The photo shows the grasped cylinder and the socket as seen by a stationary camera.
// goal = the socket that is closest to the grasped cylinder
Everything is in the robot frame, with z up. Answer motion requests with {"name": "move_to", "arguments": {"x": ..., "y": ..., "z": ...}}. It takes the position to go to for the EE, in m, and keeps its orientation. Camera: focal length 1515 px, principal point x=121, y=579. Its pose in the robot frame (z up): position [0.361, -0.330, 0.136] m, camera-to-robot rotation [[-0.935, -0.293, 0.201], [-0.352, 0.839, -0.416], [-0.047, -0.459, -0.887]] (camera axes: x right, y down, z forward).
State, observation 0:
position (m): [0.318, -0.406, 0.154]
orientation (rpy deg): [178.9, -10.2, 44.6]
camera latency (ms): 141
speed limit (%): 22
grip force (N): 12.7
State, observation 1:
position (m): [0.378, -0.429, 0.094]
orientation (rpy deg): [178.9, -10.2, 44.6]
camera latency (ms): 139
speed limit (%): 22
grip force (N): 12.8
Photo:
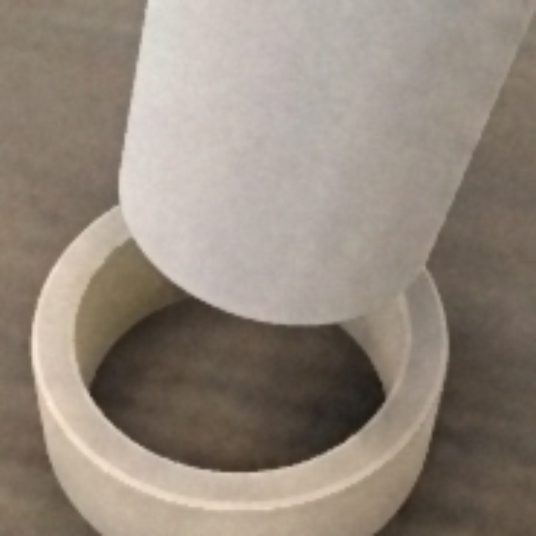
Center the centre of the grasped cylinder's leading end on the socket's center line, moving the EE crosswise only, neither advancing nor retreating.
{"name": "move_to", "arguments": {"x": 0.380, "y": -0.424, "z": 0.094}}
